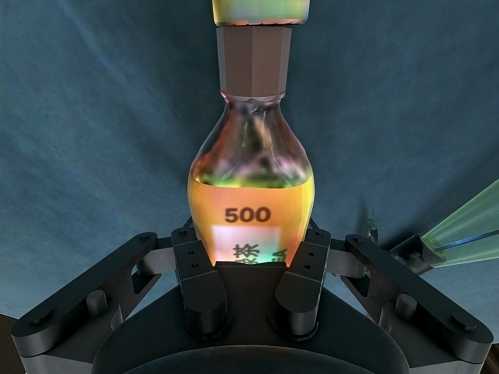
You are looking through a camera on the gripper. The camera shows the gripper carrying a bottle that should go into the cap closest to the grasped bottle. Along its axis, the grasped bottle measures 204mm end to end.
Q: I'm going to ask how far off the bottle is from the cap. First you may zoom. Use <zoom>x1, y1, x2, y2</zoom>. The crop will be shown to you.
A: <zoom>150, 10, 400, 260</zoom>
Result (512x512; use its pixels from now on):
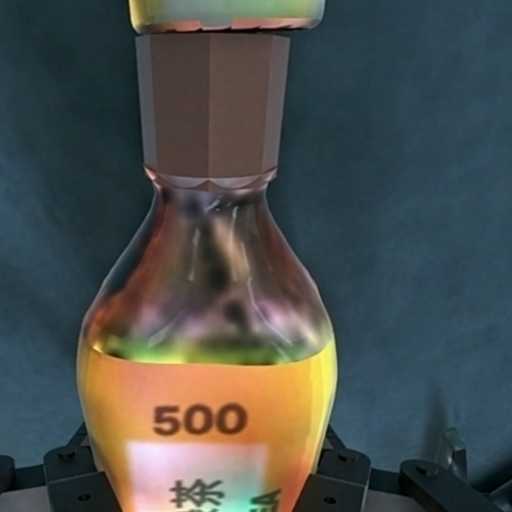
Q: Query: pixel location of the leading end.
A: (212, 37)
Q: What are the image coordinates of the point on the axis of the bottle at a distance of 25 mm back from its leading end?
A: (210, 185)
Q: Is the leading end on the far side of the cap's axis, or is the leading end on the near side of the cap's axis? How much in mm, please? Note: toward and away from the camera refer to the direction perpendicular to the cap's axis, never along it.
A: Unclear from this view: somewhere between 9 mm to the near side and 10 mm to the far side. I'd look again from closer, or from another side.
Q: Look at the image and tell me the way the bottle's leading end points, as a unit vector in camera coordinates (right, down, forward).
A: [0.01, -0.81, -0.59]
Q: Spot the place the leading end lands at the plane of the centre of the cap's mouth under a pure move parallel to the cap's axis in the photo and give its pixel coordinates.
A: (212, 32)
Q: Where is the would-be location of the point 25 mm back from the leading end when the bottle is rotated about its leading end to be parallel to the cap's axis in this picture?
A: (214, 184)
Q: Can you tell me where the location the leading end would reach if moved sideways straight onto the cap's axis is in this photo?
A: (226, 36)
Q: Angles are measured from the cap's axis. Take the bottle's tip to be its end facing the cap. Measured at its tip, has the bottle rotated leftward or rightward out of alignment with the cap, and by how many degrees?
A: Rightward, 1.9°
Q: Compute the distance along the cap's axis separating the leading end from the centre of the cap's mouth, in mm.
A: 1
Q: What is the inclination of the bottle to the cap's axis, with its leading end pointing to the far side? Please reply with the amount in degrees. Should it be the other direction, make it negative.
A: 1.2
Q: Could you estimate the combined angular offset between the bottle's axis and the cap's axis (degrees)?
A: 2.3
